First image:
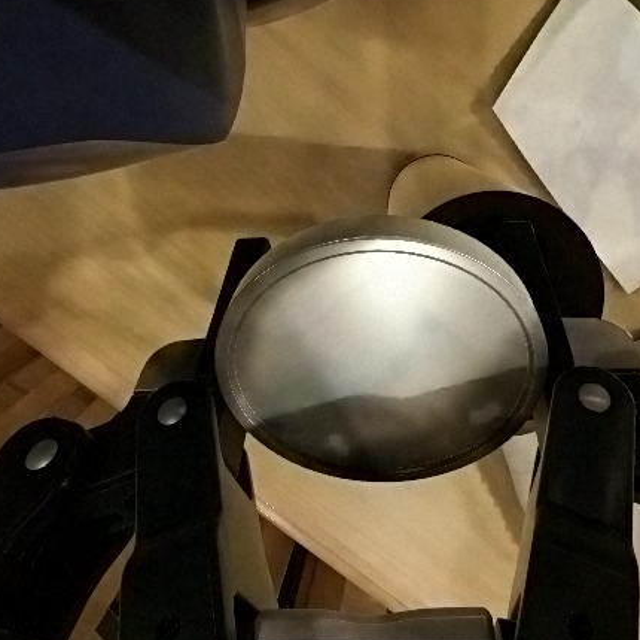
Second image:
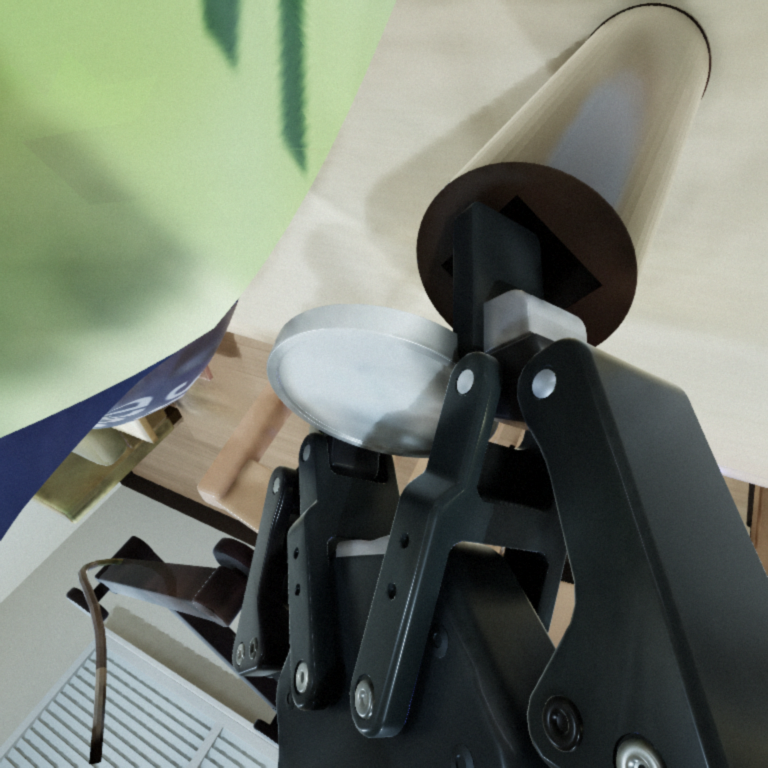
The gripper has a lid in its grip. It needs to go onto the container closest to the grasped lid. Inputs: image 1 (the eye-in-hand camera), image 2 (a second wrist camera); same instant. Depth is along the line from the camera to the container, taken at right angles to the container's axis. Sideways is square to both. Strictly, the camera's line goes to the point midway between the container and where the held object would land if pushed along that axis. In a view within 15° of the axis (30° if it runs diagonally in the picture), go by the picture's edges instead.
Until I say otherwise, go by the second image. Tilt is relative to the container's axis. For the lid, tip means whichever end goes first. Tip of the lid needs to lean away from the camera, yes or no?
Yes
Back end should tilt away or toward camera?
toward
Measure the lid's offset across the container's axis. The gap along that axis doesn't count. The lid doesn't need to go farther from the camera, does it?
No, it doesn't.
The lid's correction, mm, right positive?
11.6 mm
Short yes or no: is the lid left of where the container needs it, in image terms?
Yes
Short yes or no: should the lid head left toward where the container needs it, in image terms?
No
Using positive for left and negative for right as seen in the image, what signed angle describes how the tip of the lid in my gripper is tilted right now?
17°
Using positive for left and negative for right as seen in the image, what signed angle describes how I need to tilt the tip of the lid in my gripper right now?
-17°
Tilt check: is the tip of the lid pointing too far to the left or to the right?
left
